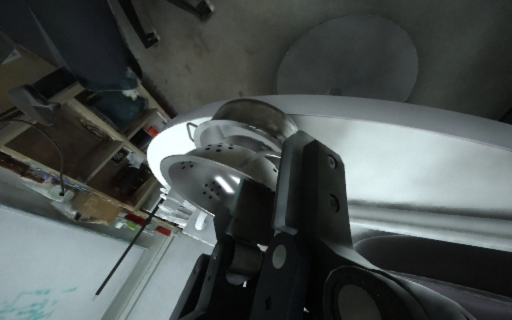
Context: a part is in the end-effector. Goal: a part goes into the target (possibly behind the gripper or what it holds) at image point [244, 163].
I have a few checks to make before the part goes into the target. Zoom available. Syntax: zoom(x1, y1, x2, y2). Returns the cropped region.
zoom(140, 90, 370, 320)
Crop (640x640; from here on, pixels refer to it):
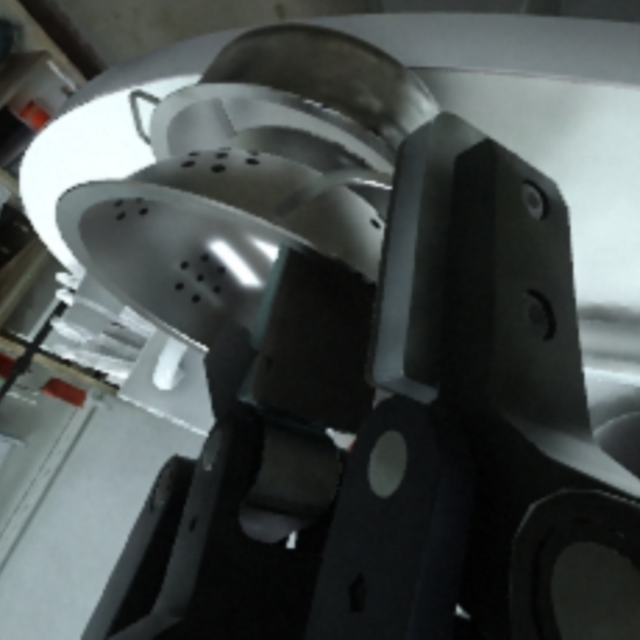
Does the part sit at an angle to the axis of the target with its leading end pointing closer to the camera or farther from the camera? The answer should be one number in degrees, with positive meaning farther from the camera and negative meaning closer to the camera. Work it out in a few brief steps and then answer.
If it were straight, the part would be seen about 60° from end-on
It's seen about 57° from end-on
Its back end leans 60 - 57 = 3° closer to the camera, so its leading end points farther from the camera
Answer: 3
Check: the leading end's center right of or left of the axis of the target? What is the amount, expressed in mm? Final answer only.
Right, 4.4 mm
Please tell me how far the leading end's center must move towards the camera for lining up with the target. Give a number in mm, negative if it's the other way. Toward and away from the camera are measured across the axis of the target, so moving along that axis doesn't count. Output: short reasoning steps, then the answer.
Leading end at (309, 199), target at (290, 204)
Gap along the axis ≈ 4.8 mm
Pushed straight in, it lands at (314, 186)
Its miss has a component of 26.5 px closer to the camera
Scale that way ≈ 1.6 px/mm
Offset = 26.5 / 1.6 = 16.6 mm
Answer: -16.6
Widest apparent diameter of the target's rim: 287 px
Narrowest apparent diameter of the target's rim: 139 px
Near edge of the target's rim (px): (326, 123)
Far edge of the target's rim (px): (269, 252)
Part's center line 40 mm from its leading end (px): (247, 323)
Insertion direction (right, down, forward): [0.35, -0.79, 0.51]
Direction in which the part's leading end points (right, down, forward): [0.35, -0.75, 0.56]
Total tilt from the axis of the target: 4°
